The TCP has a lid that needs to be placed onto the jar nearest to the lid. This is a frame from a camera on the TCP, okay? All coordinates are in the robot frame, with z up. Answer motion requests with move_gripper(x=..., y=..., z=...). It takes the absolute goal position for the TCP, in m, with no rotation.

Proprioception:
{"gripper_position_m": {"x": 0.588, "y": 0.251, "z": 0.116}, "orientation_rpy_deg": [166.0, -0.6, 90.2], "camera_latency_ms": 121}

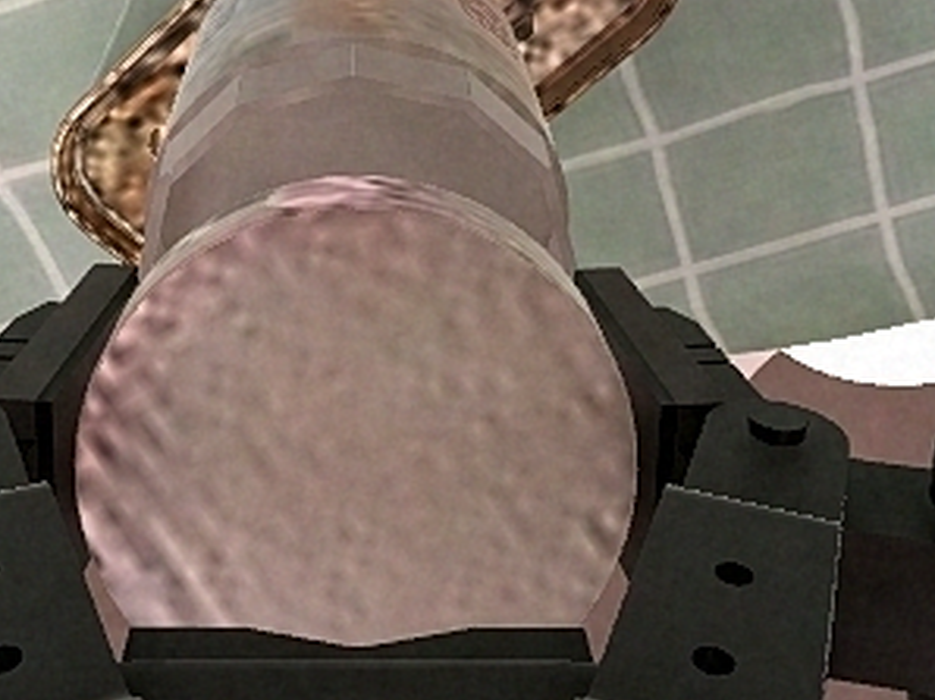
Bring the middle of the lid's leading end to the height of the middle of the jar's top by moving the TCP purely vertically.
move_gripper(x=0.588, y=0.251, z=0.102)
